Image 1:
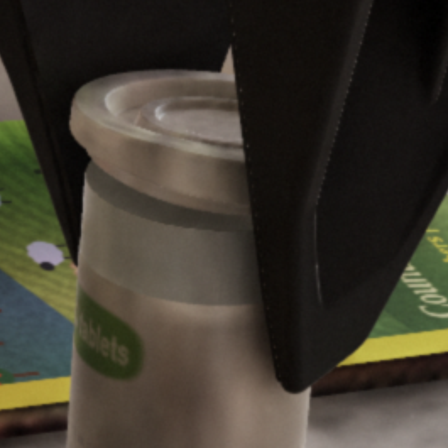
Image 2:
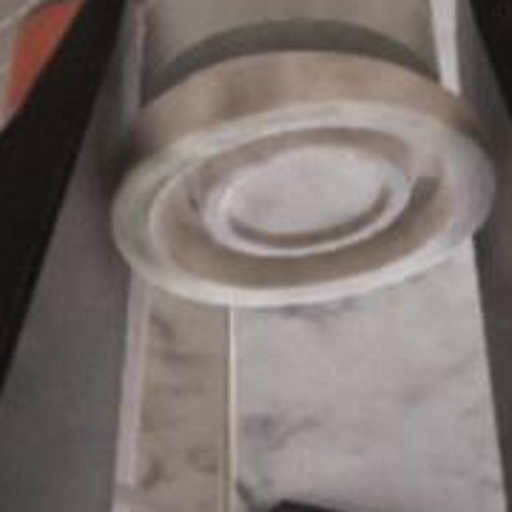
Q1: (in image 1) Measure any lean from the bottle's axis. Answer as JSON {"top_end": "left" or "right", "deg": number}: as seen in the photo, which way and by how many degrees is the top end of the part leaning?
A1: {"top_end": "right", "deg": 3}
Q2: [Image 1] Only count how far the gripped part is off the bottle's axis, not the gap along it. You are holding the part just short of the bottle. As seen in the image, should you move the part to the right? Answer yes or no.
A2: No
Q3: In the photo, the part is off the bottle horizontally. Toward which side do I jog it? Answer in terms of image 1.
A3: The left side
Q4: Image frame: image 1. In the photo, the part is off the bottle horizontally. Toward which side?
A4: The right side
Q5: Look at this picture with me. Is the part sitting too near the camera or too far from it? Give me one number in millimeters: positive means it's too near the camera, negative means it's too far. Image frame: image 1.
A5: -1.9 mm
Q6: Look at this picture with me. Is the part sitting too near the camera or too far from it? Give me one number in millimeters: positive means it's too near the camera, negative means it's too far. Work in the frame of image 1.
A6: -1.9 mm
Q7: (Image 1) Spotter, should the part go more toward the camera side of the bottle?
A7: Yes
